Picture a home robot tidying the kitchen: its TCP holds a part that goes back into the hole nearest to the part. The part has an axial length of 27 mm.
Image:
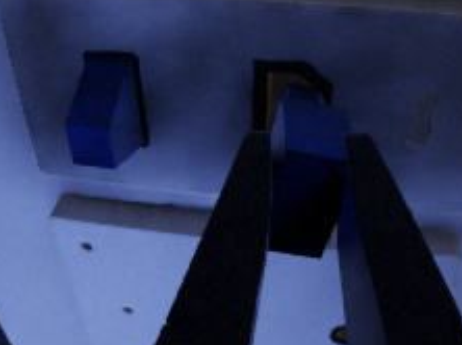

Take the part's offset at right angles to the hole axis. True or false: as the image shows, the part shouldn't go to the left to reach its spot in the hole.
False
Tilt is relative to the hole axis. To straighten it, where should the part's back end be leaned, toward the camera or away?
It should be leaned away from the camera.
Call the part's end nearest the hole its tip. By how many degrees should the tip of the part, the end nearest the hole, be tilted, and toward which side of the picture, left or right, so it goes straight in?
6° to the right
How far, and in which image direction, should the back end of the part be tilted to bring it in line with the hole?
6° to the left
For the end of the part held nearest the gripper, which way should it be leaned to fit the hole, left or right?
left
